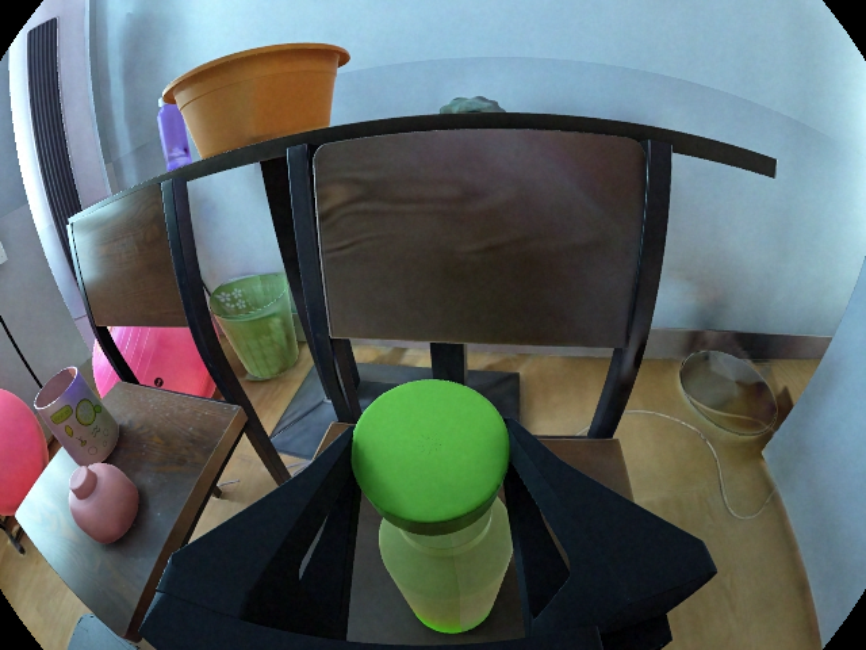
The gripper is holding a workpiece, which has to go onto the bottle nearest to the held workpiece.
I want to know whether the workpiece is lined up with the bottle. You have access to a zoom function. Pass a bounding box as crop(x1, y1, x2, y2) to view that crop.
crop(260, 330, 520, 590)
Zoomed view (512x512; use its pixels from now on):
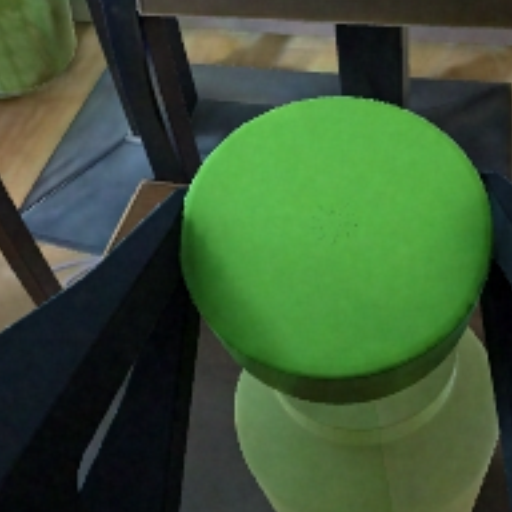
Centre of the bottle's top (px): (361, 342)
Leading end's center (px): (340, 273)
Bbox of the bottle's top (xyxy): [264, 264, 458, 430]
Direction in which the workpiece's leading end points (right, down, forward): [0.04, 0.70, 0.71]
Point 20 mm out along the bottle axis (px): (356, 296)
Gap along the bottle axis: 32 mm
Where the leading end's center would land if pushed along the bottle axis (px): (350, 351)
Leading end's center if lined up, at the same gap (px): (353, 263)
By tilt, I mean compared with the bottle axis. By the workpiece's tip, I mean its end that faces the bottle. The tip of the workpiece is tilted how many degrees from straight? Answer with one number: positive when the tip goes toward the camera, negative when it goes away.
-12°
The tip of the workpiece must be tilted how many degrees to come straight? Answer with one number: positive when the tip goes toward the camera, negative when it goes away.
+12°
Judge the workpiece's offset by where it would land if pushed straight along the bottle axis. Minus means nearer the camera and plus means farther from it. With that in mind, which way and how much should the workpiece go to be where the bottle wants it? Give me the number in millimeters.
+2 mm
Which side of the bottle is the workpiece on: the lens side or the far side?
the lens side
